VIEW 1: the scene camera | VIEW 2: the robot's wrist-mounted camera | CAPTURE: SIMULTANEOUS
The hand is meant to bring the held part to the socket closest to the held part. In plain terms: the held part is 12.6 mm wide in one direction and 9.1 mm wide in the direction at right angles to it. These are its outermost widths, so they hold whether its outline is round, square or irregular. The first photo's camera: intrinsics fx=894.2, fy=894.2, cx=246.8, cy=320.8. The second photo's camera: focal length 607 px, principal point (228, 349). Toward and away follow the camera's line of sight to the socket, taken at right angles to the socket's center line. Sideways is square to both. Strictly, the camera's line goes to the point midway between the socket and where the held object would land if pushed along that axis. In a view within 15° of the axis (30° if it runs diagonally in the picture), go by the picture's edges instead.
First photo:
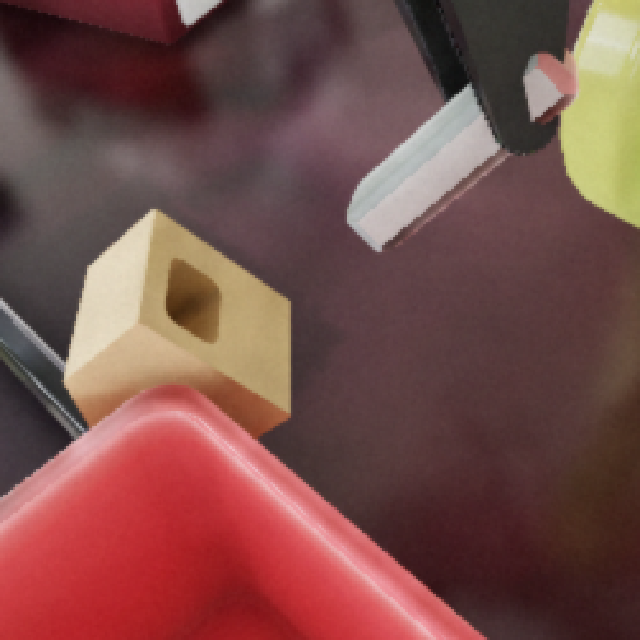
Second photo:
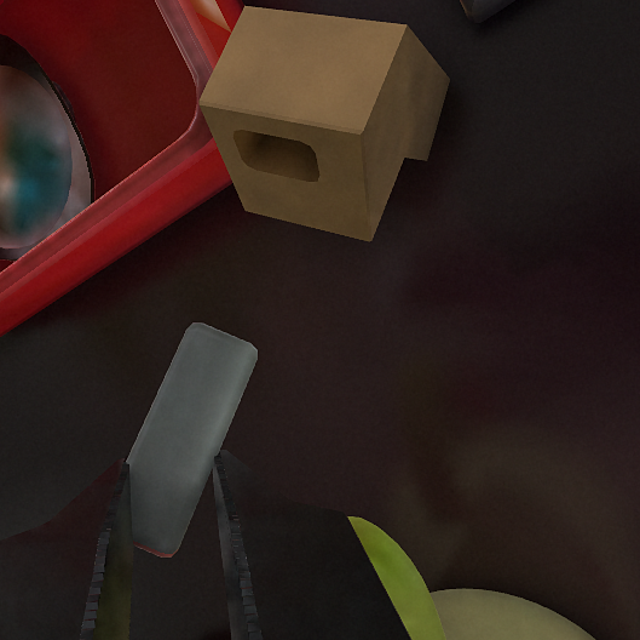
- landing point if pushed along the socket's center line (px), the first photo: (233, 320)
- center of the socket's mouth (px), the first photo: (194, 300)
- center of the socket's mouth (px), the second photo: (276, 156)
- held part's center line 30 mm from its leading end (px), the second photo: (151, 507)

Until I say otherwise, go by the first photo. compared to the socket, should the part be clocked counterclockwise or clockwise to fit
counterclockwise

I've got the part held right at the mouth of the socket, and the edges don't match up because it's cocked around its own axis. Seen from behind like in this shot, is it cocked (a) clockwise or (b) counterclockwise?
a
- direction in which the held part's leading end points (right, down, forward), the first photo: [-0.62, 0.54, 0.57]

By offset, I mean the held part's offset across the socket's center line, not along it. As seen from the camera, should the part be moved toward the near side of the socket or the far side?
near
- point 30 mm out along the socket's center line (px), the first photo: (327, 196)
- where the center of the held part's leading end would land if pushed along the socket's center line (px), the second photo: (290, 187)

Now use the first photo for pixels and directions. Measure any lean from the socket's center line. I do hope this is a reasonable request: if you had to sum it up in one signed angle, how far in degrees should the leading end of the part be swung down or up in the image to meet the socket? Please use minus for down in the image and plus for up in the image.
+4°
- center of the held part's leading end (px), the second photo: (225, 337)
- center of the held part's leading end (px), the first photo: (366, 223)
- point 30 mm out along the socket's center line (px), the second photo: (205, 317)

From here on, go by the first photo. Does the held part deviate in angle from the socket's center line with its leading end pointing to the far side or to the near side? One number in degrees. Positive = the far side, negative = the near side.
1
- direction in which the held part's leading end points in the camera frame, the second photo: [0.38, -0.88, 0.28]
